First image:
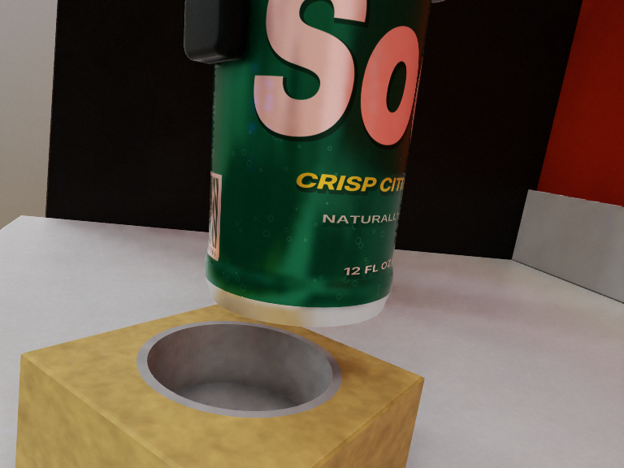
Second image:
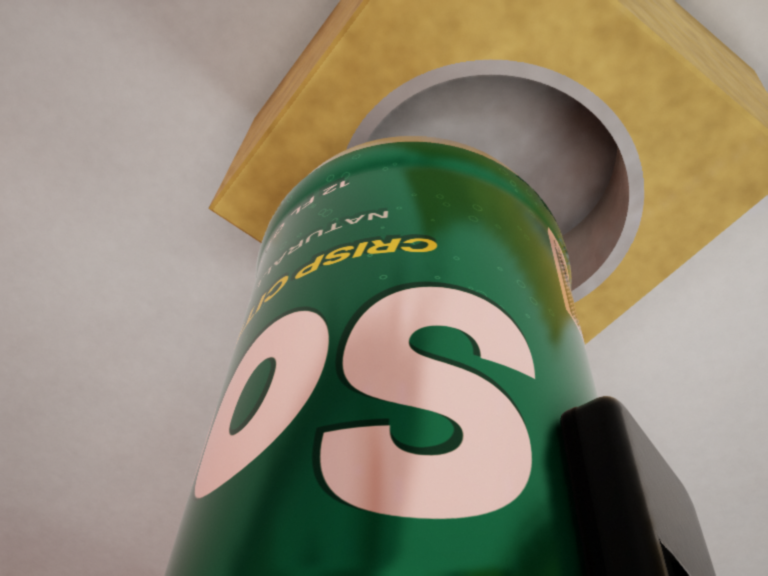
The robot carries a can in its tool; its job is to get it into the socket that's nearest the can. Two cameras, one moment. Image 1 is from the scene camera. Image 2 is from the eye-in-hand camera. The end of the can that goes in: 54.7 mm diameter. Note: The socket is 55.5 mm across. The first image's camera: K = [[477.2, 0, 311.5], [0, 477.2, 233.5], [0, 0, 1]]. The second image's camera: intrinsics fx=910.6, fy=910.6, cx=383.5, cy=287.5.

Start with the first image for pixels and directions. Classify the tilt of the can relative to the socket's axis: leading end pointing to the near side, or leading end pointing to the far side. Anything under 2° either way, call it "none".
none
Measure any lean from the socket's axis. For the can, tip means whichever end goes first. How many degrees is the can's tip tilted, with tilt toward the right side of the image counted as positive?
3.8°
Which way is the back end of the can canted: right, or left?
It's canted left.
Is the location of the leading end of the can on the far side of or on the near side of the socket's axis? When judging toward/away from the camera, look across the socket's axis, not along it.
Near side
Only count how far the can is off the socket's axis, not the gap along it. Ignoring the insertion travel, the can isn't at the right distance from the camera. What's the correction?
Move it farther from the camera.
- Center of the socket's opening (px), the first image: (242, 359)
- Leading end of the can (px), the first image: (297, 294)
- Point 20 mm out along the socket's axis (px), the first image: (251, 297)
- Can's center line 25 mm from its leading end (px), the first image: (304, 211)
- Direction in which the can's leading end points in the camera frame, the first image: [-0.09, 0.98, 0.19]
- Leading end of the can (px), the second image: (412, 261)
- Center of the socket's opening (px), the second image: (487, 204)
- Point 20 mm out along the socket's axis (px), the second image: (486, 260)
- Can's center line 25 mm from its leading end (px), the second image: (410, 348)
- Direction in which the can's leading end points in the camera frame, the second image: [0.04, -0.58, 0.81]
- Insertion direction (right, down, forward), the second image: [0.11, -0.58, 0.81]
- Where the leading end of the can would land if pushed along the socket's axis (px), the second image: (422, 198)
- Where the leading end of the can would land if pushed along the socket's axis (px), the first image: (286, 366)
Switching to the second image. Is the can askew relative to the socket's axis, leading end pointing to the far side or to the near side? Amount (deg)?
Far side, 0.5°
